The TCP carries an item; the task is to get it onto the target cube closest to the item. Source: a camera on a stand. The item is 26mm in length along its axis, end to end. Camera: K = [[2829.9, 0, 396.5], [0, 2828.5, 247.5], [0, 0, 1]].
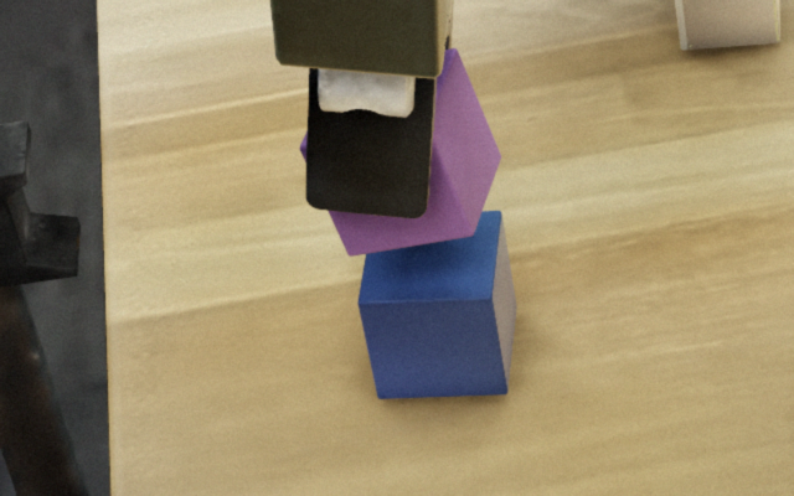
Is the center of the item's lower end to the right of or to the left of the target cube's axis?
Right
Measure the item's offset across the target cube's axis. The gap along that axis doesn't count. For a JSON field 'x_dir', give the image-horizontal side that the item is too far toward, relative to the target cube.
right
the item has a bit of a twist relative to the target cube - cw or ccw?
cw
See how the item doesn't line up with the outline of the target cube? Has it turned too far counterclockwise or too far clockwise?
clockwise
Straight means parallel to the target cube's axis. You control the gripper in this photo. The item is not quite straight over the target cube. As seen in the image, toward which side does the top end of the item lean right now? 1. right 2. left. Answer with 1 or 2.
2
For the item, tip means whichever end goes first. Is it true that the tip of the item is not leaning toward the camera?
No
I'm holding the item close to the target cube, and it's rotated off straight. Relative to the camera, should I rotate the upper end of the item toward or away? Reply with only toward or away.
toward
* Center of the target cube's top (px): [430, 255]
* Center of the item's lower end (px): [426, 207]
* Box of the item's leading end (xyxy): [348, 157, 503, 258]
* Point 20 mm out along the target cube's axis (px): [415, 173]
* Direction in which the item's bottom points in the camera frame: [0.35, 0.79, 0.51]
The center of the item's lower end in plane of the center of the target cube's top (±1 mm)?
No
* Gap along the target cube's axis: 11.6 mm
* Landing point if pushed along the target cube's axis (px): [434, 254]
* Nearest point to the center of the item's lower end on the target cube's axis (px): [421, 208]
